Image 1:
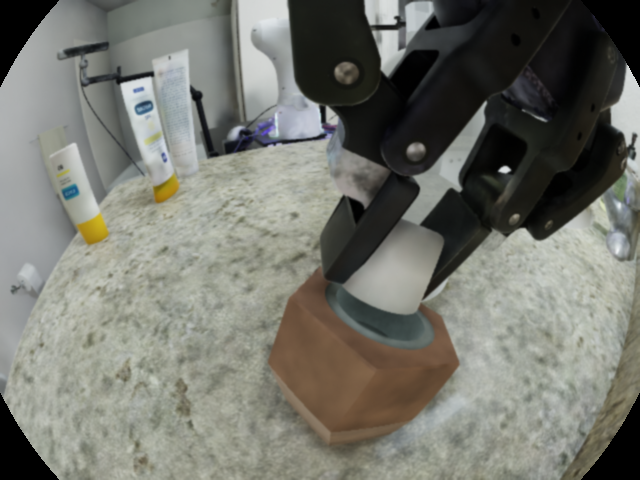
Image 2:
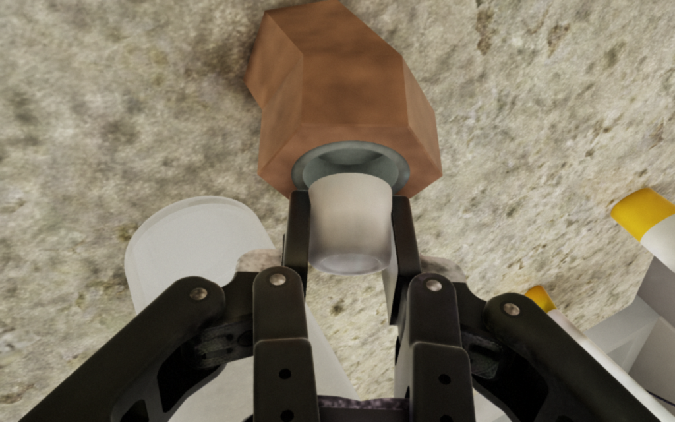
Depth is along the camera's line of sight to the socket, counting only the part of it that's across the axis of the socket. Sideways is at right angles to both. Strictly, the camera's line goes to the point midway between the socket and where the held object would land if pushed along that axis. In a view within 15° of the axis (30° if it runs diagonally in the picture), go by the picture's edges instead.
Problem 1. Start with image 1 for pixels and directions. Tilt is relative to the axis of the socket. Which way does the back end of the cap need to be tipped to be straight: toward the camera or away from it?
The back end needs to be tipped toward the camera.
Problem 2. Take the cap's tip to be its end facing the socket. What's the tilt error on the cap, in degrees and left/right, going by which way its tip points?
2° right
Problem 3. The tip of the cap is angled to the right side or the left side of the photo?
It is angled to the right side.
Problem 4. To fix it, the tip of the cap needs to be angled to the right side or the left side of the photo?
It needs to be angled to the left side.
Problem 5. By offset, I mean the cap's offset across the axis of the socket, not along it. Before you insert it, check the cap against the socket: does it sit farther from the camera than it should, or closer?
Farther
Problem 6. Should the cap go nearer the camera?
Yes
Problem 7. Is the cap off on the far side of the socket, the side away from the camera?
Yes
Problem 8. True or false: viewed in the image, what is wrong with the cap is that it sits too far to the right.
False
